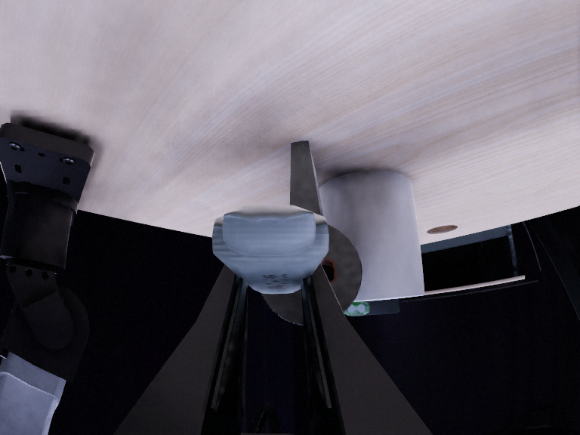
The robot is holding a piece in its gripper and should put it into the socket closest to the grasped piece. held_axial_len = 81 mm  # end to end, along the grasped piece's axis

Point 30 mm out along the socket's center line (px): (300, 264)
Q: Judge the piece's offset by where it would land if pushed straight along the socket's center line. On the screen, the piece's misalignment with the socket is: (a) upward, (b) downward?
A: (b) downward
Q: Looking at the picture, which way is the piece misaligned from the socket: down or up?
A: Down
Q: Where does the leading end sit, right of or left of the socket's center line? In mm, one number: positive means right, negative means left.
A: -12.3
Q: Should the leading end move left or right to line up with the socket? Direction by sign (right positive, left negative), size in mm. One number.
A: 12.3
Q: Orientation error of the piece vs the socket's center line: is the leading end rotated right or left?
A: Left
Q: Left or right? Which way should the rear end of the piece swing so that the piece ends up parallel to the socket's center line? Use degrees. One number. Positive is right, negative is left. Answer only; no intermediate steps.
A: -12
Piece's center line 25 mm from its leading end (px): (275, 271)
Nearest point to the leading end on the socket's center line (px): (303, 267)
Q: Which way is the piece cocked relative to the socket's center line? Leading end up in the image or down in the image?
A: Down
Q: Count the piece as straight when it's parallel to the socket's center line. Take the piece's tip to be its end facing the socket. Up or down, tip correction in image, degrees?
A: Up 2°
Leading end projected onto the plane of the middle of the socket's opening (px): (285, 283)
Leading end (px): (277, 279)
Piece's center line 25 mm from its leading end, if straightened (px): (262, 274)
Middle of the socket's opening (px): (308, 272)
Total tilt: 12°
